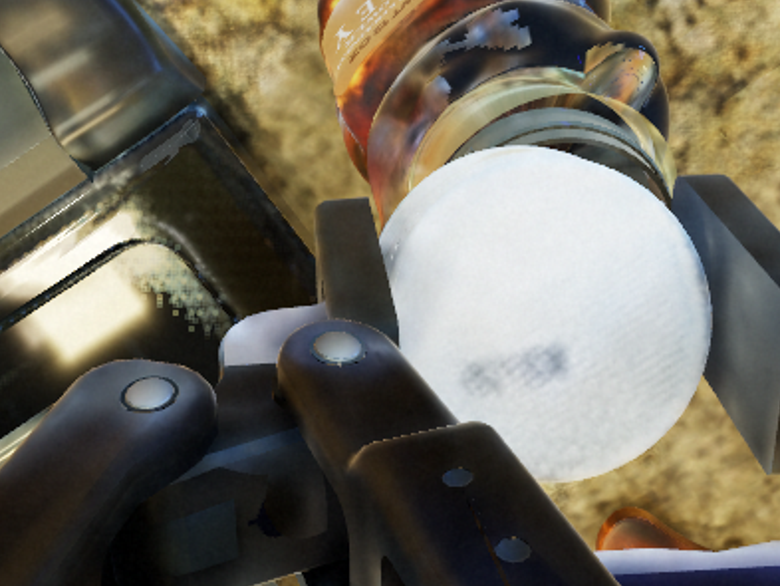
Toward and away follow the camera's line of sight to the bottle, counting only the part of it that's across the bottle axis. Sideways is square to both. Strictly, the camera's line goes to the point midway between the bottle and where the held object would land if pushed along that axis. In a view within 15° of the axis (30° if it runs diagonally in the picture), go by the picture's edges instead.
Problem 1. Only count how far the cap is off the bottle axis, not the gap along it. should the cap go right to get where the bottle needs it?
yes

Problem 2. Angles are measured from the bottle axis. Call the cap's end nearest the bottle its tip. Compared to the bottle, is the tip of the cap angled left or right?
Left.

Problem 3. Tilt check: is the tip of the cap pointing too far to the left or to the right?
left

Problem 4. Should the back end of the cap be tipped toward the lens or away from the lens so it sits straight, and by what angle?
Away from the lens, 17°

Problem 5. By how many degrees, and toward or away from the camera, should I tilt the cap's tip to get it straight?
17 degrees, toward the camera.

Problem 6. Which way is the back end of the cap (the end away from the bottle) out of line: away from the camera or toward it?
Toward it
